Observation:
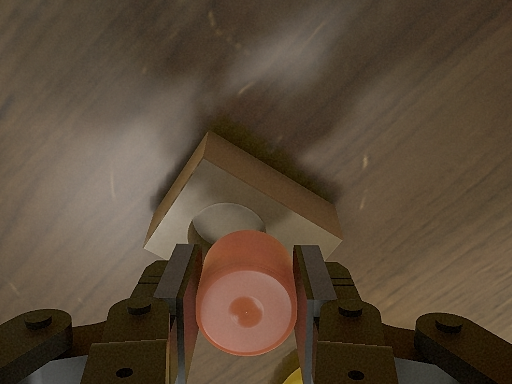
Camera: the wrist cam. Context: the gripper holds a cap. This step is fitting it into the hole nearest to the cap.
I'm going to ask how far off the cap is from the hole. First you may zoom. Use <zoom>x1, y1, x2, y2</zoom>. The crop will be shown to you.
<zoom>70, 84, 370, 384</zoom>
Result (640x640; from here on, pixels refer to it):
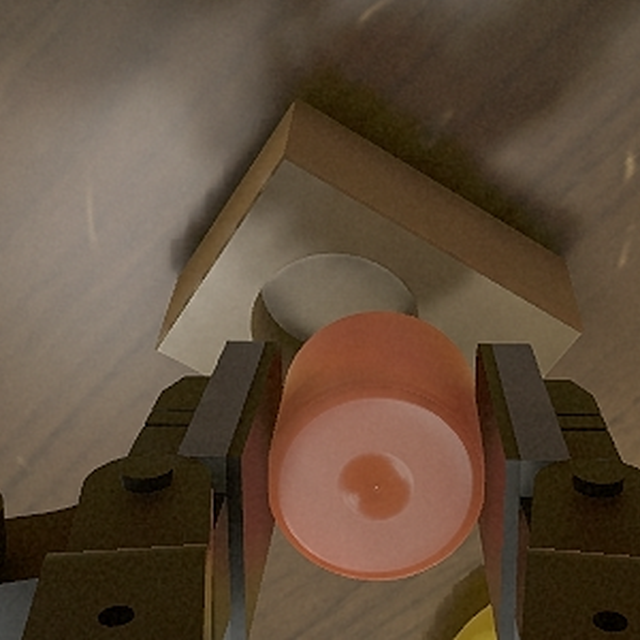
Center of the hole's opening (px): [335, 328]
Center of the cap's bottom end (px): [380, 402]
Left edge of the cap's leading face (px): [283, 396]
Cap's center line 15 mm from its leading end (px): [377, 450]
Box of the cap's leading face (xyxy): [283, 311, 476, 489]
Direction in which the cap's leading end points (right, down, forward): [0.01, -0.27, 0.96]
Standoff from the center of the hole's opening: 30.0 mm
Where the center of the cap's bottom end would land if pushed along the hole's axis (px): [382, 294]

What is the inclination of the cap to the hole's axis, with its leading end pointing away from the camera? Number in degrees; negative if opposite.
11.3

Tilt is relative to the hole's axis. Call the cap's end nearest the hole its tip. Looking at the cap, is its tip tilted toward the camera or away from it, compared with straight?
away

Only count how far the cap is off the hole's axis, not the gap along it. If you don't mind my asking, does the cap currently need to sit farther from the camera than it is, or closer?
farther

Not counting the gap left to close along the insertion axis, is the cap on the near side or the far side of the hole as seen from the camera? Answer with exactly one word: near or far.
near

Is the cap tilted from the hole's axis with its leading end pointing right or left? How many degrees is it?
1.1 deg right
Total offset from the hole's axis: 10.2 mm
